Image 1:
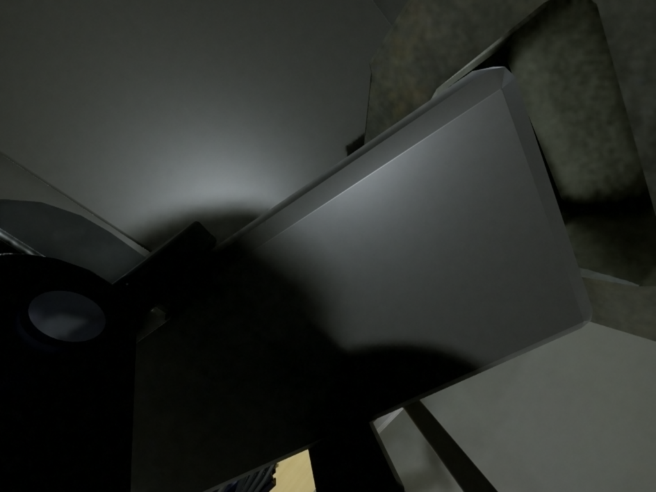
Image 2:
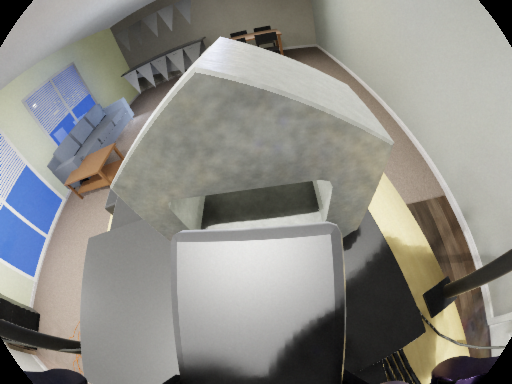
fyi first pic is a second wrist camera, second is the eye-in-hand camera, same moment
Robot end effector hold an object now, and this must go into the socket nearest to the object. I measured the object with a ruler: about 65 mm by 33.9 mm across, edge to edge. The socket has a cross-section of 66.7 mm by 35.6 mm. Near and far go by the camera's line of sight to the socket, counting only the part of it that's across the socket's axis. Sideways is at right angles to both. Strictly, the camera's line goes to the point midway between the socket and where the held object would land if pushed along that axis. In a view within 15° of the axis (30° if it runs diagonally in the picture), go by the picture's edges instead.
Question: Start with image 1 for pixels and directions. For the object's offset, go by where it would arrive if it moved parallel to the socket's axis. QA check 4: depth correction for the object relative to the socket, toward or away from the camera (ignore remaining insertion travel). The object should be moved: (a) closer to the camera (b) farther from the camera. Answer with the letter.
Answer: a
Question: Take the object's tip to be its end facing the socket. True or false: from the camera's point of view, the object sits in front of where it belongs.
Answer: False
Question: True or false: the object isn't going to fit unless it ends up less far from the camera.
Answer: True
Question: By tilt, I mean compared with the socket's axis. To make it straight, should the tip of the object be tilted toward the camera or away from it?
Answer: The tip should be tilted 14° away from the camera.
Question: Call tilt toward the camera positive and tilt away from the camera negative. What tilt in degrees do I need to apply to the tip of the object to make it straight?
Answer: -14°
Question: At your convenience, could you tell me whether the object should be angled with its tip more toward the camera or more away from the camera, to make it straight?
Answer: Away
